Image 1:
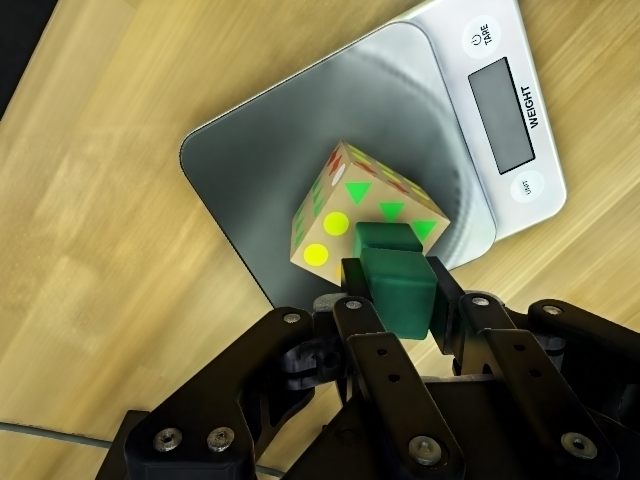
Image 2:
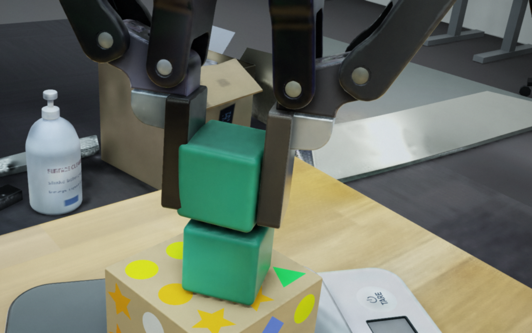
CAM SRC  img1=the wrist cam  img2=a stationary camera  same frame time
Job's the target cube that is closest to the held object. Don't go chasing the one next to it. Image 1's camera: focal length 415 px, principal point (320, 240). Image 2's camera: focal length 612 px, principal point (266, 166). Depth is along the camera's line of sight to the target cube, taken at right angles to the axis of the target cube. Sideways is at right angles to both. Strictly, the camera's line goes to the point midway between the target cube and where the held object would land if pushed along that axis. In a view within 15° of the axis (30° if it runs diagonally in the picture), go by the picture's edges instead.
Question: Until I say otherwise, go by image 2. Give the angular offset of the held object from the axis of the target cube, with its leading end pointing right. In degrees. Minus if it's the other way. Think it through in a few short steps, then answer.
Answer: Leading end at (226, 208)
20 mm back along its center line: (230, 153)
If it were straight, that would be at (230, 154)
The difference has a component of 0.0 px left
At about 3.13 px/mm, that's 0.0 / 3.13 = 0.0 mm
Its rear end leans asin(0.0 / 20) = 0° that way
=> 0

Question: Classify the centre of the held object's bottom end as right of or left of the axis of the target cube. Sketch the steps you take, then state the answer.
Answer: Leading end at (226, 208), target cube at (231, 216)
Gap along the axis ≈ 2.9 mm
Pushed straight on, it lands at (226, 215)
Its miss has a component of 5.7 px left
Scale that way ≈ 2.98 px/mm
Offset = 5.7 / 2.98 = 1.9 mm
=> left

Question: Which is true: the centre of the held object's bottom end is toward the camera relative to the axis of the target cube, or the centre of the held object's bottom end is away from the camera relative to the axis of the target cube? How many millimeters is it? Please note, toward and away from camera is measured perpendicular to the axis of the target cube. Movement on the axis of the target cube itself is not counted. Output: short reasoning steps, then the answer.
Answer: Image 2: leading end at (226, 208), target cube at (231, 216)
Image 1: leading end at (386, 276), target cube at (390, 272)
Let g be the gap along the axis, d the offset away from image 2's camera, and s the offset to the right in image 2
s ≈ -1.9 mm
In image 2 it looks 2.6 mm out along the axis: 0.86 g + 0.51 d = 2.6
In image 1 it looks 1.1 mm out along the axis: 0.51 g - 0.85 d + 0.15 s = 1.1
Solving: g = 2.9 mm, d = 0.1 mm
=> away, 0.1 mm

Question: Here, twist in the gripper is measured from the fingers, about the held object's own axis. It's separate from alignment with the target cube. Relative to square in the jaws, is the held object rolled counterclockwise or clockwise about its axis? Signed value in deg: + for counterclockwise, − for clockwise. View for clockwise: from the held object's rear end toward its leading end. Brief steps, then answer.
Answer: Across its leading end, its midline runs from (191, 199) to (262, 217)
Square in the fingers, that would run from (189, 201) to (264, 214)
So it's rolled about 7° clockwise
=> -7

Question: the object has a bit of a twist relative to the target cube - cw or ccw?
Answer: cw
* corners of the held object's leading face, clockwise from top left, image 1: (361, 245), (423, 251), (410, 305), (351, 300)
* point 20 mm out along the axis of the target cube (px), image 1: (400, 297)
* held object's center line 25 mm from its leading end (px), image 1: (399, 309)
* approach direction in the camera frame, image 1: [-0.04, -0.41, 0.91]
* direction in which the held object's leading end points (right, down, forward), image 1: [-0.03, -0.40, 0.91]
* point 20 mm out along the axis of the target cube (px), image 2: (235, 162)
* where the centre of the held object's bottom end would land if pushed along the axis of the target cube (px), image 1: (385, 272)
